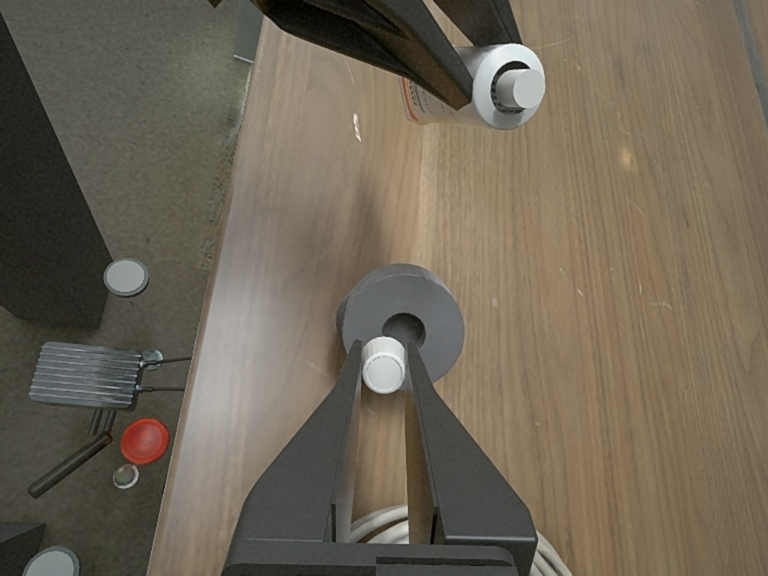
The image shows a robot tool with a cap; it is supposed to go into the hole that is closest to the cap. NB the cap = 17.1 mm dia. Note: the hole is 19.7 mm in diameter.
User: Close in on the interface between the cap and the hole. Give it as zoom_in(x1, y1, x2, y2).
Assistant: zoom_in(310, 290, 460, 440)
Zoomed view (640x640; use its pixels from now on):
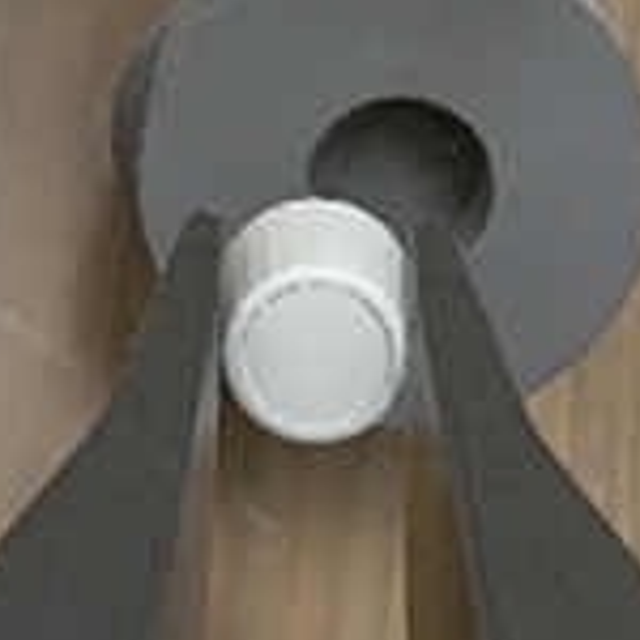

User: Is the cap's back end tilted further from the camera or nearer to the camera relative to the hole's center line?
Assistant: Nearer

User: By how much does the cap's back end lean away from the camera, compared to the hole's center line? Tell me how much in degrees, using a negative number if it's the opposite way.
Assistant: -5

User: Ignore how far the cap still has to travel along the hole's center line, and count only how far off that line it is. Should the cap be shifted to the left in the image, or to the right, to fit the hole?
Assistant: It should be shifted to the right.

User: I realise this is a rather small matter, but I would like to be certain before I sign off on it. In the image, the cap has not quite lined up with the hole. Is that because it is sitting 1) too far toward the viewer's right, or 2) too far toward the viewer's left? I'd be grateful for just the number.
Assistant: 2

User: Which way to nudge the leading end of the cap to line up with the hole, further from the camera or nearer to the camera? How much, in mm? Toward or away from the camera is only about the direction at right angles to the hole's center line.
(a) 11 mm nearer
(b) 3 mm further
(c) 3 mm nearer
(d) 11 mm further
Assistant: b
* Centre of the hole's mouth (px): [399, 189]
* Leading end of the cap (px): [314, 294]
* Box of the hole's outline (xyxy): [302, 96, 495, 279]
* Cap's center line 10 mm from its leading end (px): [315, 329]
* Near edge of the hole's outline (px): [389, 97]
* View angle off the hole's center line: 19°
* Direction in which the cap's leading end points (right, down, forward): [-0.01, -0.14, 0.99]
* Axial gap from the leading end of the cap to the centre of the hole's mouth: 35 mm
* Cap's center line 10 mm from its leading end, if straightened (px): [316, 339]
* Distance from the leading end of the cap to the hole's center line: 10 mm
